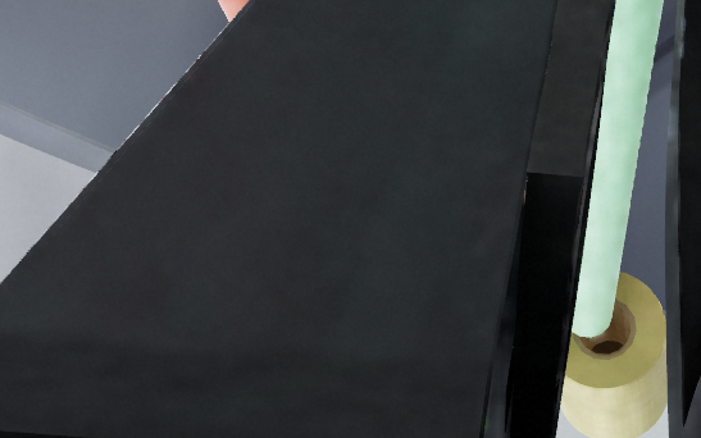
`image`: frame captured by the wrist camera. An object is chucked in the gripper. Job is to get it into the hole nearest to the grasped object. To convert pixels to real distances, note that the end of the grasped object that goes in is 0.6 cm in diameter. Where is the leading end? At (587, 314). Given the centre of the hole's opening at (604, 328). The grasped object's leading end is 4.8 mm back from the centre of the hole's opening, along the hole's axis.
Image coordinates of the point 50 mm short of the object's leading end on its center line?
(612, 125)
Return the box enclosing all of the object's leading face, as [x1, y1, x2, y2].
[563, 291, 611, 337]
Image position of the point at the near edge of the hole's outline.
(608, 354)
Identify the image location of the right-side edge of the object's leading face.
(611, 311)
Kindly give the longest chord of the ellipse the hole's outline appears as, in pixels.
54 px
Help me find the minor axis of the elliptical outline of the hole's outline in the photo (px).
51 px
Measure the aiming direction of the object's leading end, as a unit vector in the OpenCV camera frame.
[-0.05, 0.53, 0.85]
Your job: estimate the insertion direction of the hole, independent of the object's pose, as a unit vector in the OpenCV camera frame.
[0.06, 0.45, 0.89]
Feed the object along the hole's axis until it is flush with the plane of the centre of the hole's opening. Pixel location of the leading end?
(589, 325)
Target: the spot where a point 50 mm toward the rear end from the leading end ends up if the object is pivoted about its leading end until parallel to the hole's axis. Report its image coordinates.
(561, 166)
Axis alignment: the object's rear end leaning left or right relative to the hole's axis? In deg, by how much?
Right, 7°
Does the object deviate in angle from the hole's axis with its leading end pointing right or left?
Left
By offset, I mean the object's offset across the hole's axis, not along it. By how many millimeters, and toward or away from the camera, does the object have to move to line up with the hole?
1 mm toward the camera.
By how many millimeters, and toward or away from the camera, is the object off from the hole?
1 mm away from the camera.
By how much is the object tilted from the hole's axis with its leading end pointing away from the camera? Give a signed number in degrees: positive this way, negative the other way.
-4
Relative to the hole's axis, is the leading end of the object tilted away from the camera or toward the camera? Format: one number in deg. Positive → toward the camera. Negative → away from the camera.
4
